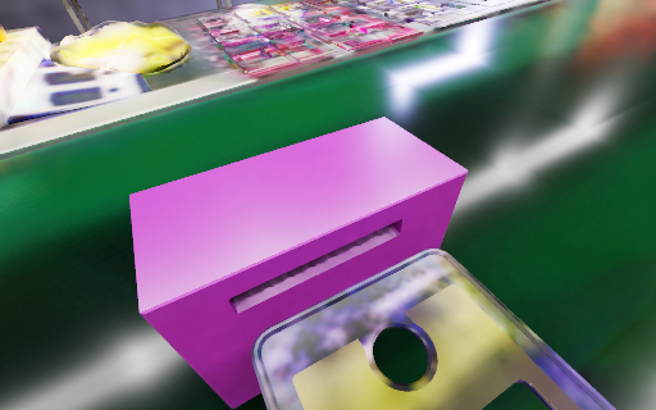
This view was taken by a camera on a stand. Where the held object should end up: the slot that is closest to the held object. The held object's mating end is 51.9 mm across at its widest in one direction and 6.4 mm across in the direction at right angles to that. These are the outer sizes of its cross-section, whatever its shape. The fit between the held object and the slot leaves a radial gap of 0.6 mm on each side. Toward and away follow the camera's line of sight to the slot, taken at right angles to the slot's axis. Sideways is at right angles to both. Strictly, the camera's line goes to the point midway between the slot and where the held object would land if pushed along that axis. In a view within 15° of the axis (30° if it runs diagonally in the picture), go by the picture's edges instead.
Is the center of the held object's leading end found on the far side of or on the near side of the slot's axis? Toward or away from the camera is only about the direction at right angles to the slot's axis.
Near side

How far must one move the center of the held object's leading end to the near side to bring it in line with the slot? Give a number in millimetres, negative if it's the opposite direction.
-4

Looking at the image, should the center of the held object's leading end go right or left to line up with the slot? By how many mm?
2 mm left

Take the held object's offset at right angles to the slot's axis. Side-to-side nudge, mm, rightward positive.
-2 mm

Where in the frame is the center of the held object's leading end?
(353, 291)

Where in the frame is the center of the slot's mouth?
(325, 262)

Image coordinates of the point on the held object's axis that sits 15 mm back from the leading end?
(392, 348)

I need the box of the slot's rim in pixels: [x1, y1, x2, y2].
[227, 218, 403, 314]

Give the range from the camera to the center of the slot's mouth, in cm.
8.3 cm

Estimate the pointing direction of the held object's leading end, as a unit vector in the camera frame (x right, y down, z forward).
[-0.48, -0.58, 0.66]

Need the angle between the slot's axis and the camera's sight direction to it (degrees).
58.2

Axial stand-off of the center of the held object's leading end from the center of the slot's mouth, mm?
14 mm

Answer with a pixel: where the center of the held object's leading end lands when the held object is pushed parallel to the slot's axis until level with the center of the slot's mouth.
(326, 251)

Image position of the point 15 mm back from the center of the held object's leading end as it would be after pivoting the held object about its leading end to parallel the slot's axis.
(393, 347)
